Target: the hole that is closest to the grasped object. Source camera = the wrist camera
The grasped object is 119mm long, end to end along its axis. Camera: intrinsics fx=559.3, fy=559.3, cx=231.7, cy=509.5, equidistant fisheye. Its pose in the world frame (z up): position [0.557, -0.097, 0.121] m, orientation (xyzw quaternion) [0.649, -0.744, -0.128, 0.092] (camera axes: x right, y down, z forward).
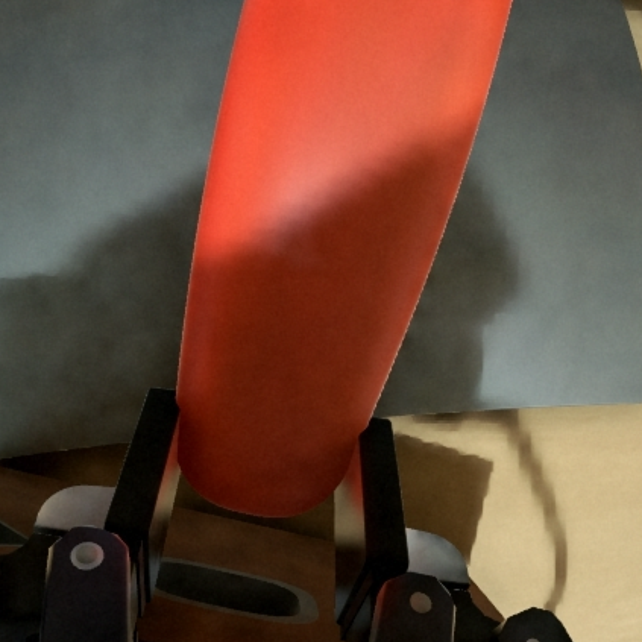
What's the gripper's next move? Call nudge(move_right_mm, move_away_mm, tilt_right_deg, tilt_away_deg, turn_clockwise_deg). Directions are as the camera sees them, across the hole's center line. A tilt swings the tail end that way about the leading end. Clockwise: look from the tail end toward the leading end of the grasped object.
nudge(0.1, 0.2, -1, 16, 0)

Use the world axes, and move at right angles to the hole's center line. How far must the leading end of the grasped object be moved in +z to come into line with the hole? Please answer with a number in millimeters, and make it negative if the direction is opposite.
0

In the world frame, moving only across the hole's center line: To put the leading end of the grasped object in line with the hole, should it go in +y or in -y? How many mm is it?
0 mm

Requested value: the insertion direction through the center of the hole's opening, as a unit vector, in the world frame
[-0.93, 0.36, 0.00]
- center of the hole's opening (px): (225, 588)
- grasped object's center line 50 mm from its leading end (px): (308, 276)
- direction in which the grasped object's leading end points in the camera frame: [-0.21, 0.80, 0.56]
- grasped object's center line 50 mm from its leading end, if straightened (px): (304, 274)
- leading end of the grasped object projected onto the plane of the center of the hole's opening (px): (224, 589)
